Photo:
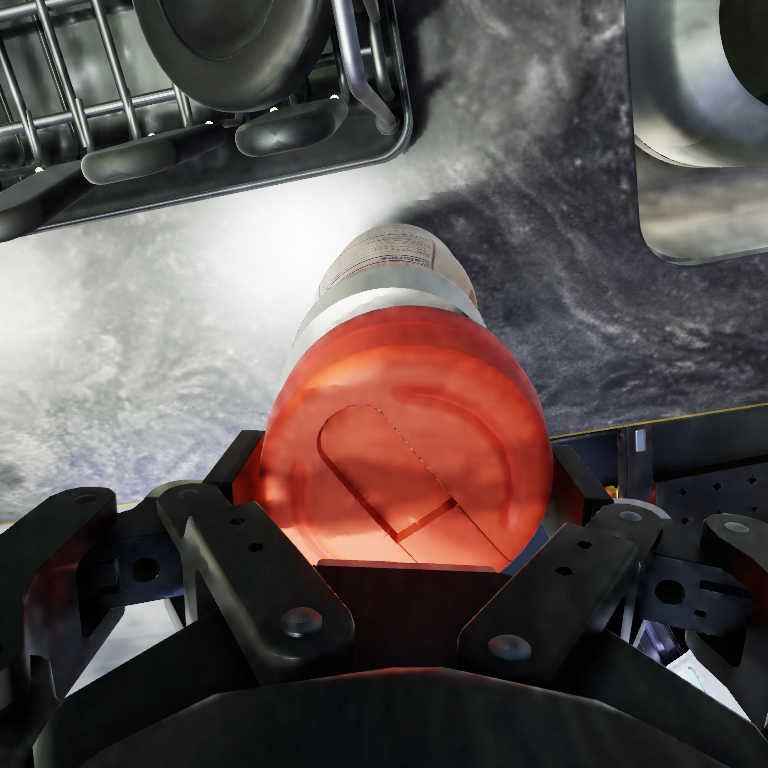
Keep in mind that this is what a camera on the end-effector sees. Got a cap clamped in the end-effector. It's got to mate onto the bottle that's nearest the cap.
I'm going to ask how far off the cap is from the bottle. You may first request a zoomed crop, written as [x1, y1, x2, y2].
[170, 120, 590, 540]
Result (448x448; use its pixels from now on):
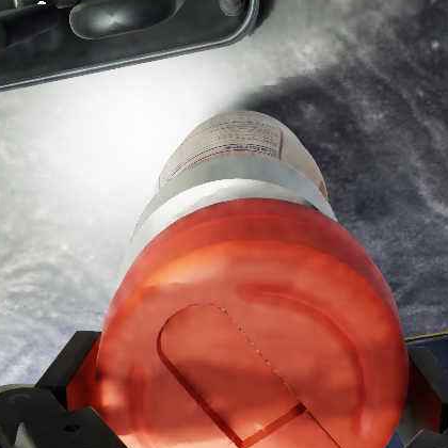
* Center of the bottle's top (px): x=235, y=299
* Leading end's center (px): x=248, y=332
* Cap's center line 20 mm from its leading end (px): x=249, y=370
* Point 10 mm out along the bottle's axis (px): x=234, y=313
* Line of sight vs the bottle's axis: 22°
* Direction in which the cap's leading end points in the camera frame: [0.03, -0.39, 0.92]
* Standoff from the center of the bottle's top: 8.7 mm
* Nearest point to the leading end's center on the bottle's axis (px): x=234, y=311
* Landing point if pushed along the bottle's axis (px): x=249, y=319

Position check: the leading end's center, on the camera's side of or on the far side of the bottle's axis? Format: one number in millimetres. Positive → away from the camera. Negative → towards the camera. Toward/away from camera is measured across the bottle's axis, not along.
5.7

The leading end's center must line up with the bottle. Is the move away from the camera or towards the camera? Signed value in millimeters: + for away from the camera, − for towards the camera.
-5.7

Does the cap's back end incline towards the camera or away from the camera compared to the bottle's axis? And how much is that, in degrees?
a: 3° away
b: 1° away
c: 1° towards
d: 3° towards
a

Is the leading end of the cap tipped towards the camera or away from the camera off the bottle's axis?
Towards
